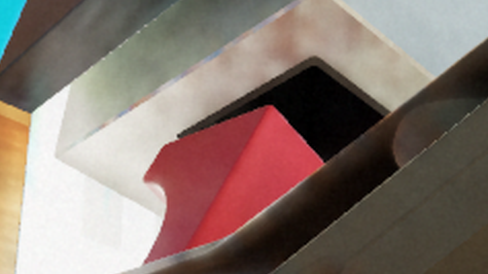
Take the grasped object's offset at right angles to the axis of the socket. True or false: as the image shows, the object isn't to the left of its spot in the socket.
False

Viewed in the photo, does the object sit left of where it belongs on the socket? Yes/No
Yes

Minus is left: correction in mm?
6.7 mm

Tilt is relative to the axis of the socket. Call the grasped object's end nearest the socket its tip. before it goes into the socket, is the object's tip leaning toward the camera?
no

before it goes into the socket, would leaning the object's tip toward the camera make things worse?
no

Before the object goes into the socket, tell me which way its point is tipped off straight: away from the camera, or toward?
Away

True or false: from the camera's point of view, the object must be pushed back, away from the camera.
True

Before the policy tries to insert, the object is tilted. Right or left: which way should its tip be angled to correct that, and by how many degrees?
Left, 19 degrees

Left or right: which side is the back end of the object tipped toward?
Left
